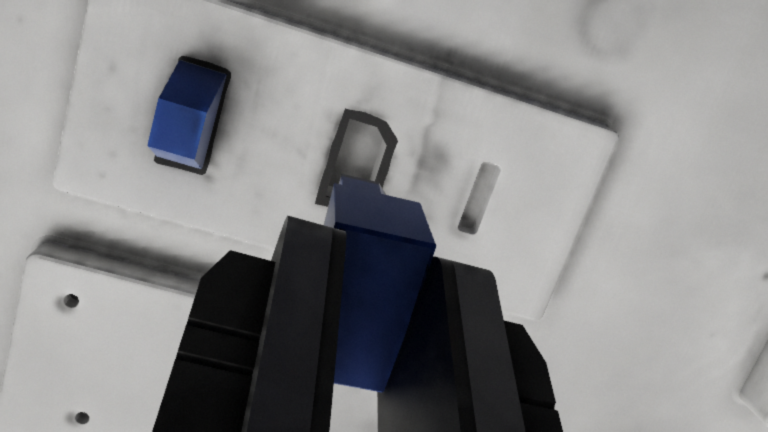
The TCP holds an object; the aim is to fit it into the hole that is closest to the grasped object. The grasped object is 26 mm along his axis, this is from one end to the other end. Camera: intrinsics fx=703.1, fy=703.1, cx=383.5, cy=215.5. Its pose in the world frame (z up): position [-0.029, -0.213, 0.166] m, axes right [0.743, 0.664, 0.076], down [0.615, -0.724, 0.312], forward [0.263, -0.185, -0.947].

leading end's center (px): [356, 233]
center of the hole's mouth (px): [358, 164]
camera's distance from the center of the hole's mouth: 15.6 cm
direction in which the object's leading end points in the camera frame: [-0.07, -0.35, 0.93]
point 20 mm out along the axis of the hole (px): [362, 189]
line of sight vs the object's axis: 22.1°
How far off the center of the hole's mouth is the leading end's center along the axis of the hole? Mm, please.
Unclear from nearly end-on: probably 46 to 62 mm. A look from the side would settle it.
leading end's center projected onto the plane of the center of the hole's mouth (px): [347, 157]
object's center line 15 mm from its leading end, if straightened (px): [360, 271]
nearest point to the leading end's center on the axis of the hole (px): [371, 243]
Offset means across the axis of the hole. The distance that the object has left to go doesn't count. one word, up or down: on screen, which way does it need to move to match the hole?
down
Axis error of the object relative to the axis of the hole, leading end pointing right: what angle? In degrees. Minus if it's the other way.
+0.1
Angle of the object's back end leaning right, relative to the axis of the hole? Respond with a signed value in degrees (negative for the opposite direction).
-0.1
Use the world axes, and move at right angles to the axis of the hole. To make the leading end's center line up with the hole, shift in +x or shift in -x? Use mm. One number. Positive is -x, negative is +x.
-3
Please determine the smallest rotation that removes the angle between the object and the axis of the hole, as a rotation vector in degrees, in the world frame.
[-2, -1, 0]
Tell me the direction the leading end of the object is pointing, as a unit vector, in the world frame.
[-0.03, 0.03, -1.00]
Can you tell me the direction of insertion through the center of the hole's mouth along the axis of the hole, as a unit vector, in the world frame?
[0.00, 0.00, -1.00]
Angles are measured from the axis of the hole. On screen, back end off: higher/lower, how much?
Lower, 2.3°
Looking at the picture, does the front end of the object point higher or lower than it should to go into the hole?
higher
